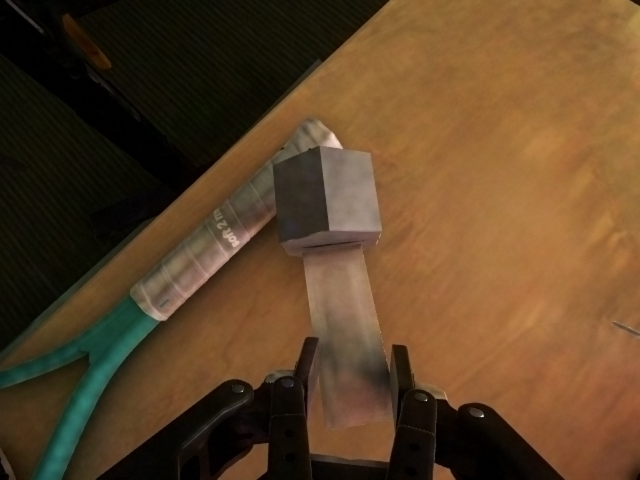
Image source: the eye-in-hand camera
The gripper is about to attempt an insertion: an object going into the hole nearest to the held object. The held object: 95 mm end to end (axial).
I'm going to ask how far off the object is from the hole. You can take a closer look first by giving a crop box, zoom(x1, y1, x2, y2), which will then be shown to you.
zoom(130, 160, 430, 460)
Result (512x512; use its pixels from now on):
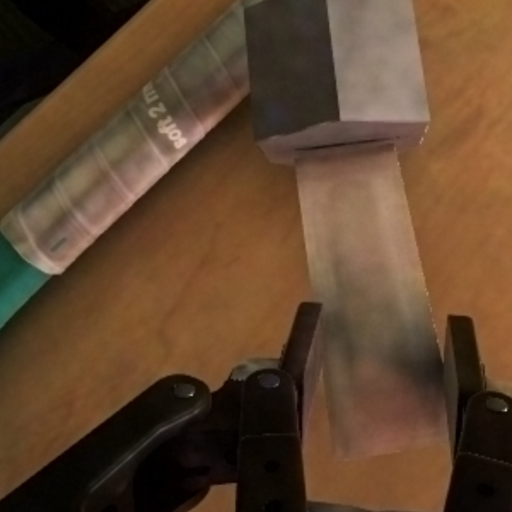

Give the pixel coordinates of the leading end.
(344, 151)

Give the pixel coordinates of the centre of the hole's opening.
(343, 144)

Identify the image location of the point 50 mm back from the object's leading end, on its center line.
(368, 291)

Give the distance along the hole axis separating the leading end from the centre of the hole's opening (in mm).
2.5 mm

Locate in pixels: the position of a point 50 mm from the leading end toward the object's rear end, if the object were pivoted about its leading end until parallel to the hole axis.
(361, 296)

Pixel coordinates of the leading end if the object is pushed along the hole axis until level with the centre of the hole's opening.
(343, 144)

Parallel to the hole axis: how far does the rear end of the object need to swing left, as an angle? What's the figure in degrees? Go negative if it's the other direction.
3

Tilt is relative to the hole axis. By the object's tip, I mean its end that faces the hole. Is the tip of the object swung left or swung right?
It's swung left.

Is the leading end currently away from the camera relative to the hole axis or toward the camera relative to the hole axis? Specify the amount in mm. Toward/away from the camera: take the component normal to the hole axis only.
Can't tell exactly from this view: probably between 2.0 mm toward and 10.0 mm away. A closer look or another angle would help.

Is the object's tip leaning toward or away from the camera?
It's leaning away from the camera.
